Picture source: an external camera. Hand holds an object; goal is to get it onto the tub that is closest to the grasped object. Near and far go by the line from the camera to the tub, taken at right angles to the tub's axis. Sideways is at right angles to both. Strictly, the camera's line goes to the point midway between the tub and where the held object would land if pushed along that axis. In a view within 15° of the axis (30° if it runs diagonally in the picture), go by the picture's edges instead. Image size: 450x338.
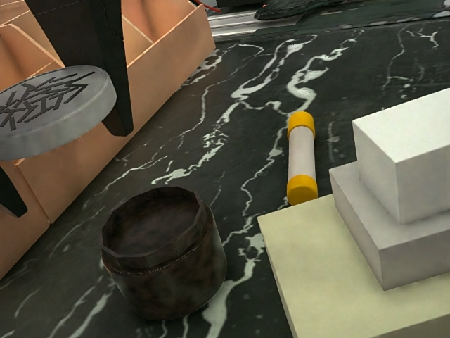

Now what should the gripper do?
Swing the object's rear end 2.9° away from the viewer, pivoting on its leading end. Shift the object 16 mm to the right and 9 mm toward the viewer. Then slide it straight on.

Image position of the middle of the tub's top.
x=150, y=217

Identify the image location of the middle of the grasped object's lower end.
x=48, y=119

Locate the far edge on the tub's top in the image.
x=135, y=193

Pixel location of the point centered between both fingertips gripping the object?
x=75, y=169

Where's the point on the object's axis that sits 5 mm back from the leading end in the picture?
x=42, y=106

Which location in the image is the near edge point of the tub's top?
x=167, y=247

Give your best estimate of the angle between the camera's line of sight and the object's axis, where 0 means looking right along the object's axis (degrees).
68.5

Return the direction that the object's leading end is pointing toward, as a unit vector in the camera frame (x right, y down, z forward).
[0.23, 0.79, 0.56]

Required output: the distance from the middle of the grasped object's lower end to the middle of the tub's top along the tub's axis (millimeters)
48

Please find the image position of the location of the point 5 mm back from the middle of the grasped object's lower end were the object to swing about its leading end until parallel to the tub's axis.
x=41, y=106

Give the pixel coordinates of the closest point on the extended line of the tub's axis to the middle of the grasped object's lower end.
x=99, y=107

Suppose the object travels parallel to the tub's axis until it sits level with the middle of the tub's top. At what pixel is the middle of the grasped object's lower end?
x=104, y=225
